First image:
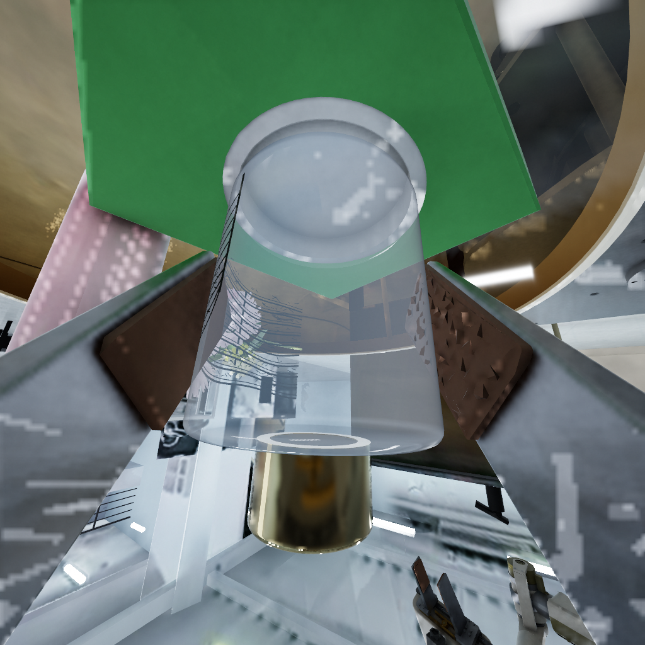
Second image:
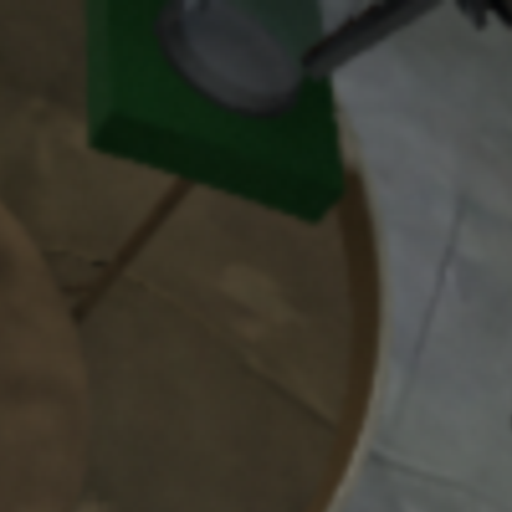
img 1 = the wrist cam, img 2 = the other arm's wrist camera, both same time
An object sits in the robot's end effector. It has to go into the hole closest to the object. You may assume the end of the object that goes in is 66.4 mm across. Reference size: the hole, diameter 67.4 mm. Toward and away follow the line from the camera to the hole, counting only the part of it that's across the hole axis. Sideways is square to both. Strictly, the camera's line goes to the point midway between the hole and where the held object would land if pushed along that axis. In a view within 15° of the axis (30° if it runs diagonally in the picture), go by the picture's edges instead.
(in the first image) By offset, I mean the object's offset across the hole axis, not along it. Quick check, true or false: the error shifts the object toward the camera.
True
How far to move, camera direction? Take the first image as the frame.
3.8 mm away from the camera.
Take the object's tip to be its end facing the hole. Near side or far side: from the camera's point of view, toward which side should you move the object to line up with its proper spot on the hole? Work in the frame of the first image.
Far side
